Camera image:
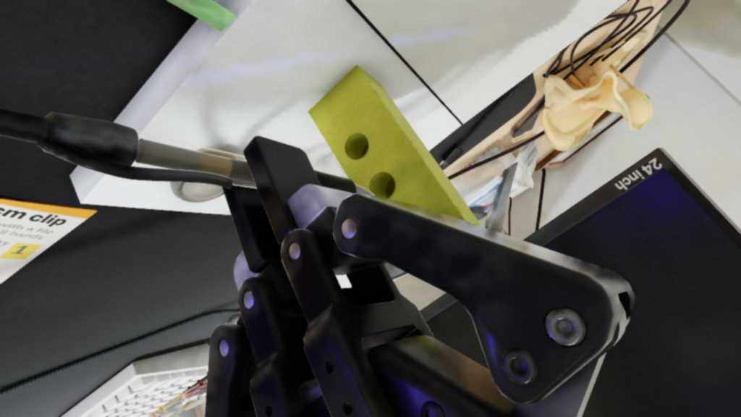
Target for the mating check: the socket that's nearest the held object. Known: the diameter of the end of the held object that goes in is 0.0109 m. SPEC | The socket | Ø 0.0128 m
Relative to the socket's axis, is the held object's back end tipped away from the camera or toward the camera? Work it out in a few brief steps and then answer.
Leading end at (372, 197)
50 mm back along its center line: (284, 179)
If it were straight, that would be at (306, 184)
The difference has a component of 24.9 px away from the camera
At about 2.33 px/mm, that's 24.9 / 2.33 = 10.7 mm
Its back end leans asin(10.7 / 50) = 12° that way, so its leading end points toward the camera
Final answer: Away
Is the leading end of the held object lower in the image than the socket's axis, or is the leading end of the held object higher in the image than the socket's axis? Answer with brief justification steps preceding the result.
Leading end at (372, 197), socket at (381, 186)
Gap along the axis ≈ 2.0 mm
Pushed straight in, it lands at (374, 198)
Its miss has a component of 13.7 px down in the image
Scale that way ≈ 2.22 px/mm
Offset = 13.7 / 2.22 = 6.2 mm
Final answer: Lower
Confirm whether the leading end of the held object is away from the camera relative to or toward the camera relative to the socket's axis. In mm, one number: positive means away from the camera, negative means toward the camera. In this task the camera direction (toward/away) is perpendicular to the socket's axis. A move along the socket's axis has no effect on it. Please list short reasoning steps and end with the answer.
Leading end at (372, 197), socket at (381, 186)
Gap along the axis ≈ 2.0 mm
Pushed straight in, it lands at (374, 198)
Its miss has a component of 4.5 px away from the camera
Scale that way ≈ 1.99 px/mm
Offset = 4.5 / 1.99 = 2.3 mm
Final answer: 2.3
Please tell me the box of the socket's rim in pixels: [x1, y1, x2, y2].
[369, 171, 395, 200]
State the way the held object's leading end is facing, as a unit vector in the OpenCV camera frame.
[0.62, 0.11, 0.77]
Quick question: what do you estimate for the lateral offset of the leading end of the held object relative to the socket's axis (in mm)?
6.6
